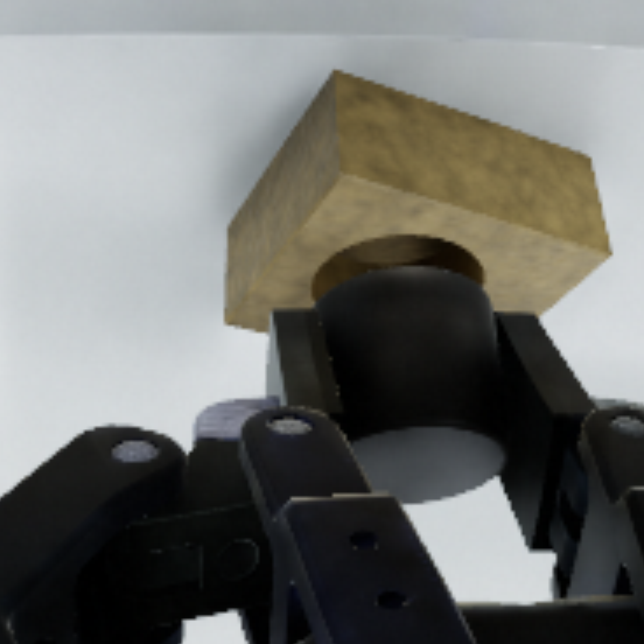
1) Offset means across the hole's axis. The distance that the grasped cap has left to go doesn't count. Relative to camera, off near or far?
Near
